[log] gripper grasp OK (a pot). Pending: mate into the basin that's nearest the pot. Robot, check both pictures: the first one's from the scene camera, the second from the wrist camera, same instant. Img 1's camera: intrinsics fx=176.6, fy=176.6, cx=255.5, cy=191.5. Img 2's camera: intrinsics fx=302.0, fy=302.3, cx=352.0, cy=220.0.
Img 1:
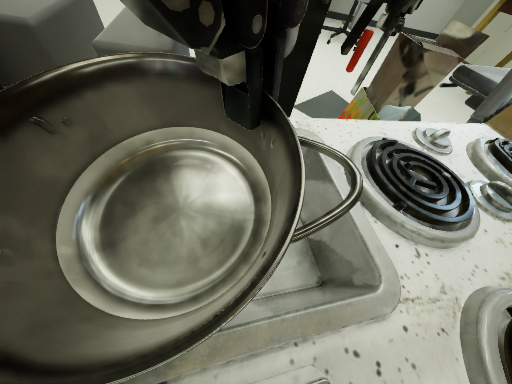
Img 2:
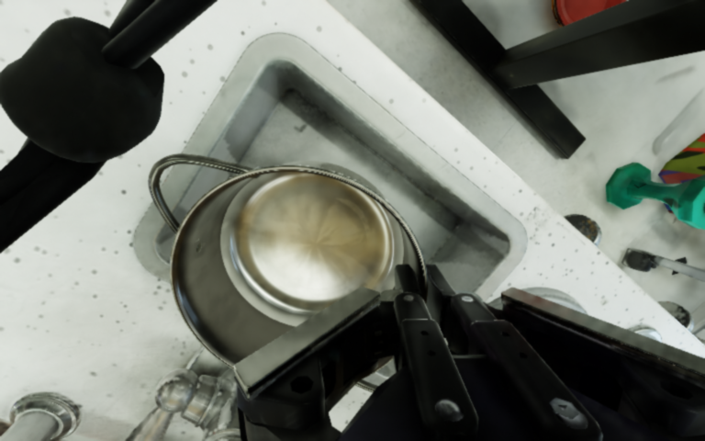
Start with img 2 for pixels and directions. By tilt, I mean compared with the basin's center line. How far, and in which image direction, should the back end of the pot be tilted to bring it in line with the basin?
9° to the right
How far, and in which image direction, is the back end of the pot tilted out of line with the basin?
9° to the left
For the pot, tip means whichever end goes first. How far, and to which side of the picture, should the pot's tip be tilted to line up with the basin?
9° to the left
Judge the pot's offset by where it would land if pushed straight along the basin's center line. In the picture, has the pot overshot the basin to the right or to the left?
It has overshot to the left.
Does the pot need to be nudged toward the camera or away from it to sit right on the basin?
Away from it
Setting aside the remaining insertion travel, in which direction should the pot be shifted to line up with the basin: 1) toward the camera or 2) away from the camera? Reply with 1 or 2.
2
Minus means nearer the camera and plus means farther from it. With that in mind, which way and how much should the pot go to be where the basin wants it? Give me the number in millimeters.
+11 mm
